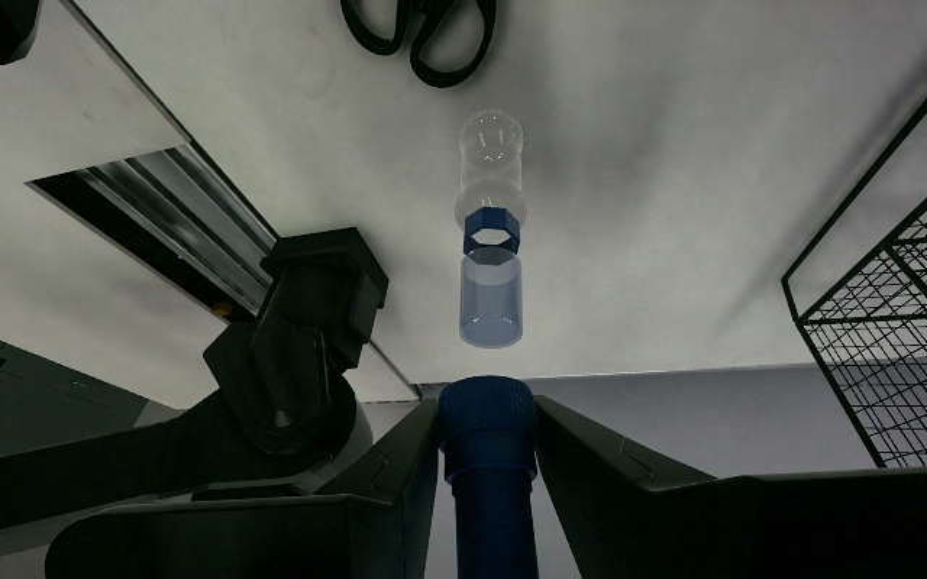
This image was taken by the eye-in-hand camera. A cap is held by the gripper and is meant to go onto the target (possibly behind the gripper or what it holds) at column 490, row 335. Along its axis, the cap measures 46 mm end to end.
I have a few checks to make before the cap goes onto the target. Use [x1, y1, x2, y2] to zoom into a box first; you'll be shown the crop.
[300, 239, 640, 579]
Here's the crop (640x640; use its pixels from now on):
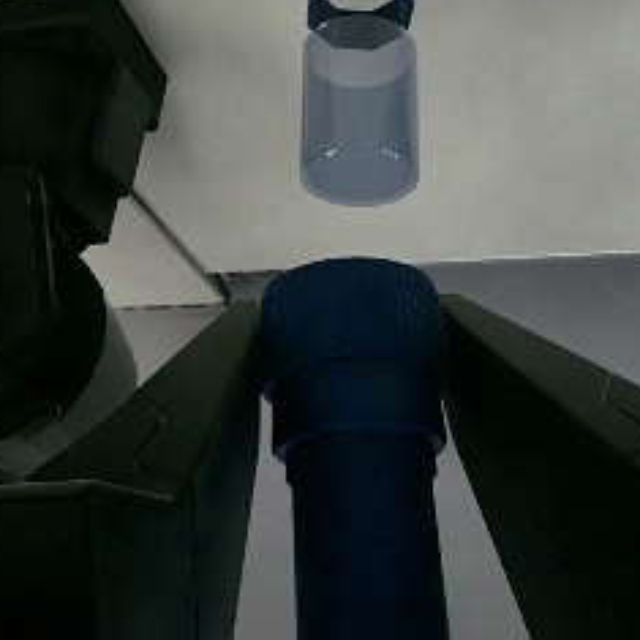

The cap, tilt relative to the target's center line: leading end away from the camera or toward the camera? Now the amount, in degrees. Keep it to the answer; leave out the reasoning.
Away, 5 deg

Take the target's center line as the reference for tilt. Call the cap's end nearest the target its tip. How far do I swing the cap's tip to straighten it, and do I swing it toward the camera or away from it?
5°, toward the camera

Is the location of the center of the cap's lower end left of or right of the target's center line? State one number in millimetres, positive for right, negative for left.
-1.7
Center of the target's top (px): (359, 180)
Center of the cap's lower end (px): (348, 299)
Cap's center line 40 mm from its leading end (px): (371, 621)
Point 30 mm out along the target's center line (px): (359, 363)
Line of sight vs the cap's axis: 65 deg
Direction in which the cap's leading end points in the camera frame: [-0.03, -0.74, 0.67]
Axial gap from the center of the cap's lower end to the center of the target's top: 19.5 mm
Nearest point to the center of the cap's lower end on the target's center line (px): (359, 292)
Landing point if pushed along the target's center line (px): (349, 190)
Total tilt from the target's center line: 7 deg
